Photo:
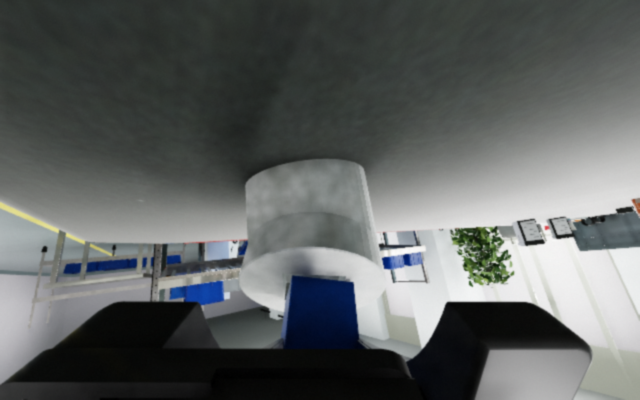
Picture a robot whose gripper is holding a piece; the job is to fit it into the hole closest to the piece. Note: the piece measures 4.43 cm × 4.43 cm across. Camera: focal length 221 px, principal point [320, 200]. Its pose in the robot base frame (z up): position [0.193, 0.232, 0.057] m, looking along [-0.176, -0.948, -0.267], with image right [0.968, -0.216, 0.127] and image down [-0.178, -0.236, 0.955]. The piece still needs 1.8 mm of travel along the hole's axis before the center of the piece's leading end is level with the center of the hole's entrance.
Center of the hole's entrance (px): [312, 289]
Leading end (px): [317, 291]
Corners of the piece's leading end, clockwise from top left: [292, 275], [354, 282], [337, 305], [285, 300]
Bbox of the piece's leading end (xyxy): [285, 275, 354, 305]
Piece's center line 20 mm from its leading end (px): [316, 320]
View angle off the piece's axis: 67 degrees
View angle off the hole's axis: 66 degrees
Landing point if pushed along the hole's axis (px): [317, 289]
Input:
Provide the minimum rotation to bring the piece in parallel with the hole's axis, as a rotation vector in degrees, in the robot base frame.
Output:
[0, 0, 0]
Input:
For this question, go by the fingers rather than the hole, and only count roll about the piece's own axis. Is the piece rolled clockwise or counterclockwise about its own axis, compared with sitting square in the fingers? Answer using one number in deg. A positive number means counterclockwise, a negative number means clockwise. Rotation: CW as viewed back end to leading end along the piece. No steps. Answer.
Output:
-12
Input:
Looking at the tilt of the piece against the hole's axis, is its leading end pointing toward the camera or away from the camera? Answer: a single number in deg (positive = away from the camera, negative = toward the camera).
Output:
-1
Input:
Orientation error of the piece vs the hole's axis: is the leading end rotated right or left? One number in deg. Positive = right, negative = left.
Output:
0
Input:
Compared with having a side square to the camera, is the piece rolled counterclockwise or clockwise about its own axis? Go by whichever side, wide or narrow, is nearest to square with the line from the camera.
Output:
Clockwise
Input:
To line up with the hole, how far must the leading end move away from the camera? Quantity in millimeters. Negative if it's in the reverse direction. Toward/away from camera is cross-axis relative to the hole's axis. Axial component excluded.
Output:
-0.3
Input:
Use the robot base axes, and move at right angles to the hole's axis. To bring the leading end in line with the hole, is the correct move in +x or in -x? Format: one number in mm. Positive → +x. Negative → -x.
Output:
-3.3
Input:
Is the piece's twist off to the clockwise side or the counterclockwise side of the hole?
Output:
clockwise
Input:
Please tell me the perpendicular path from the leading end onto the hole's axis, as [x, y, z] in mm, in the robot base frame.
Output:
[-3.3, 1.1, -0.7]
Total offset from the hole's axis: 3.6 mm
